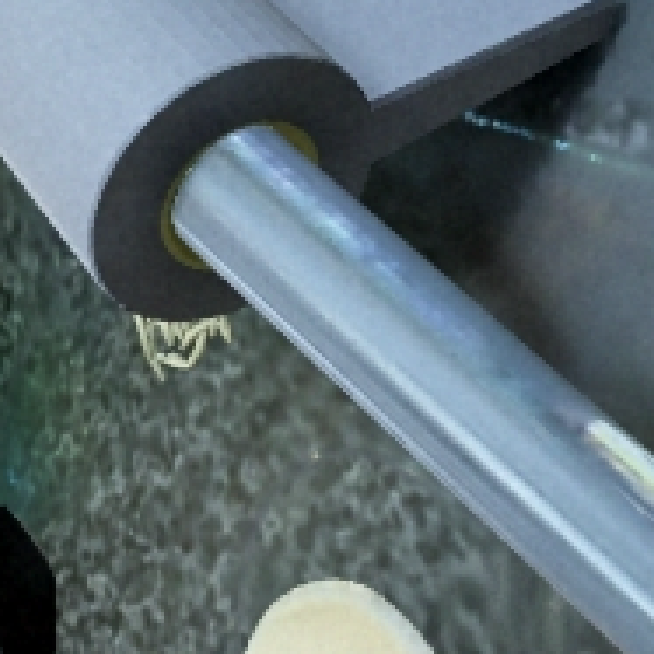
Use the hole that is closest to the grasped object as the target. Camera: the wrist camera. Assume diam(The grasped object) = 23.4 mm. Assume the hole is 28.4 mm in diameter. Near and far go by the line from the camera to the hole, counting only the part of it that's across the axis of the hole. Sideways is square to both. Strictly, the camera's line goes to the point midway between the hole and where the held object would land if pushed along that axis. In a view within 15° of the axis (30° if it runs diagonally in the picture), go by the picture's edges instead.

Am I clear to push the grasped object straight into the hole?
No. Swing the grasped object's tail end 5 degrees to the left and 10 degrees toward the viewer, pivoting on its leading end. Shift the grasped object 9 mm away from the viewer. Then slide it straight in.

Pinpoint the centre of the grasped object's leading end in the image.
(228, 184)

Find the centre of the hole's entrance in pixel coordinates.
(243, 198)

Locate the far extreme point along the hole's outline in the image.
(278, 236)

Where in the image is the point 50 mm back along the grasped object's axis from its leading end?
(445, 378)

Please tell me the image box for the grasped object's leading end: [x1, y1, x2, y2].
[170, 124, 283, 240]

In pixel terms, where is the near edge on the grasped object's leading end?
(202, 153)

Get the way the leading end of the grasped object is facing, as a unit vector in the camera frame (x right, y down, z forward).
[-0.72, -0.62, 0.30]

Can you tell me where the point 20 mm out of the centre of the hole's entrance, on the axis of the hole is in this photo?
(307, 268)

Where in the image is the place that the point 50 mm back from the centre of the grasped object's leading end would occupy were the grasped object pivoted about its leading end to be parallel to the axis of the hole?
(409, 382)

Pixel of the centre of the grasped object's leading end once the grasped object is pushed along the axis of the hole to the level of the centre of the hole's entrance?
(218, 173)
